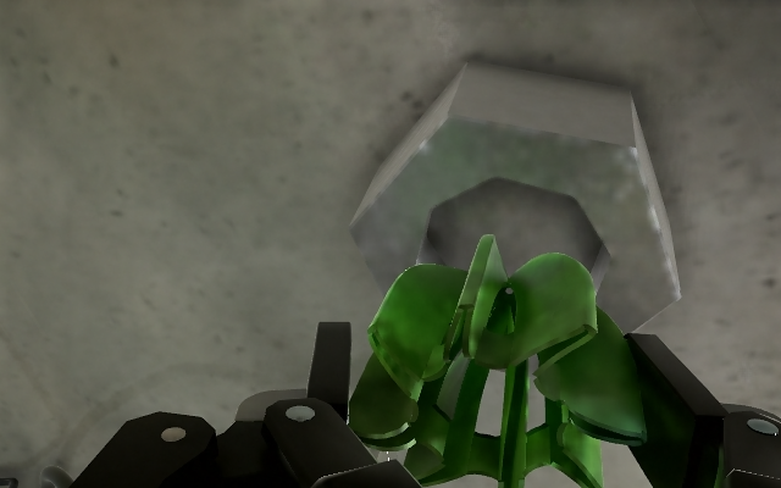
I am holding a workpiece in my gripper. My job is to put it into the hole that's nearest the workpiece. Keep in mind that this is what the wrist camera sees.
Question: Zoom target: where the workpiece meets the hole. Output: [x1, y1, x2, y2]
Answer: [320, 48, 760, 488]
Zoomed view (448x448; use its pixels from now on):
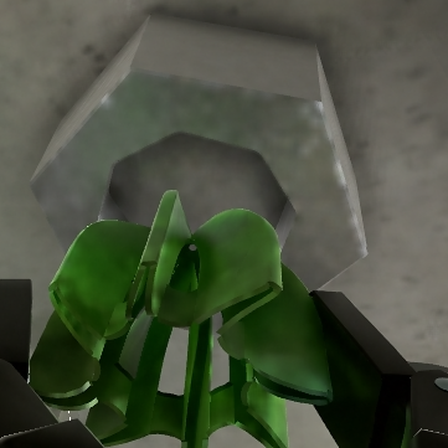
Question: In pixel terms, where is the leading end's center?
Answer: (192, 247)
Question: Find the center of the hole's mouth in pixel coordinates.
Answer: (193, 219)
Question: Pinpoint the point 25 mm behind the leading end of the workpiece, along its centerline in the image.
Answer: (182, 310)
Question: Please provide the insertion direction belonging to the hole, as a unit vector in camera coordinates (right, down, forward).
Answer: [0.22, -0.54, 0.82]
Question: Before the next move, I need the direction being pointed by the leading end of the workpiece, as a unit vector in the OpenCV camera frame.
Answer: [0.23, -0.50, 0.84]
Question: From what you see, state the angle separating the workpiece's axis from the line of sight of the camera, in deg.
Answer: 34
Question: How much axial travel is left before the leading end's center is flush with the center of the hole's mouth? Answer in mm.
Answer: 16 mm
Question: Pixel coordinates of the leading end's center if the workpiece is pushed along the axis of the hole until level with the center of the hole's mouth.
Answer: (198, 212)
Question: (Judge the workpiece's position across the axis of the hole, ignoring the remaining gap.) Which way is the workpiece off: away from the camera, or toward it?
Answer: toward
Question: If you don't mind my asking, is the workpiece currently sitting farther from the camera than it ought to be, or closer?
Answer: closer
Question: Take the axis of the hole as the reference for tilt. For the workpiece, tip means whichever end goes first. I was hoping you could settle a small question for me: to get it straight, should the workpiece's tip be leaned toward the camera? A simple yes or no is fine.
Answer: Yes
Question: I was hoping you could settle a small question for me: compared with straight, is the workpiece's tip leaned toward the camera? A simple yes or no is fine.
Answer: No
